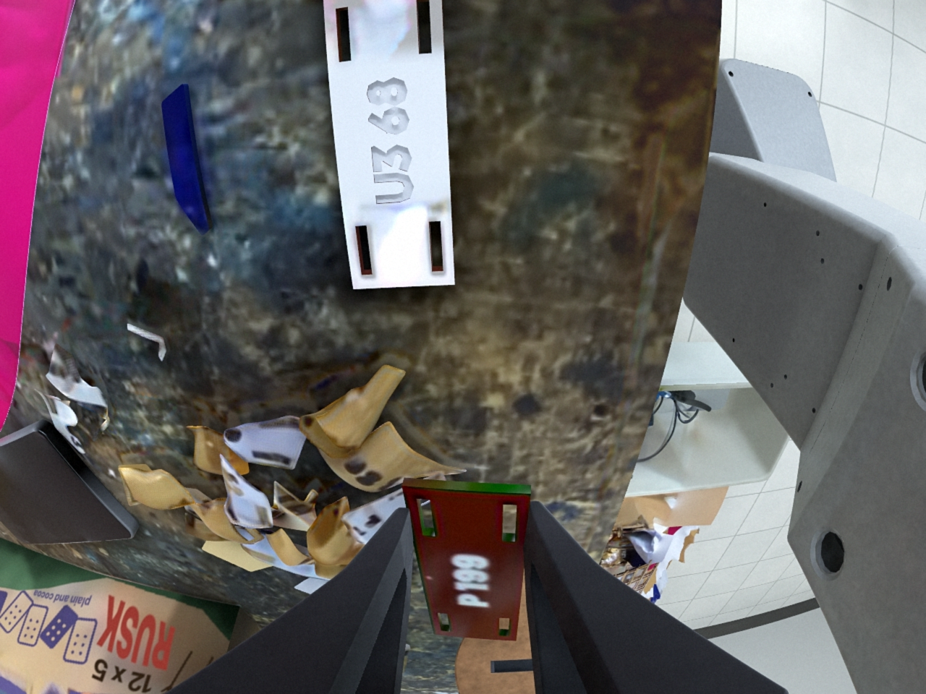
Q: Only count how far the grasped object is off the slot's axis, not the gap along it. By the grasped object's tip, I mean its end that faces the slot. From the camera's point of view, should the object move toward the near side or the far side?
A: Toward the near side.
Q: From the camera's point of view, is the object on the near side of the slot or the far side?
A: The far side.
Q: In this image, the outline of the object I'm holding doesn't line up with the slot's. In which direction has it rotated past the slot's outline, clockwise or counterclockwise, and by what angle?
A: Clockwise, 6°.
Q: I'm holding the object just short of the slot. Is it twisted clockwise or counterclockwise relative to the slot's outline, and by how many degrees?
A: Clockwise, 6 degrees.
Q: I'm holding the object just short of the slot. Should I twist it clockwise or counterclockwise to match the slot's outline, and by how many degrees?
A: Counterclockwise, 6 degrees.
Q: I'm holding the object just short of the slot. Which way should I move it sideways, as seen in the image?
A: Right.
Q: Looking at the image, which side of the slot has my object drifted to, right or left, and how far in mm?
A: Left, 22 mm
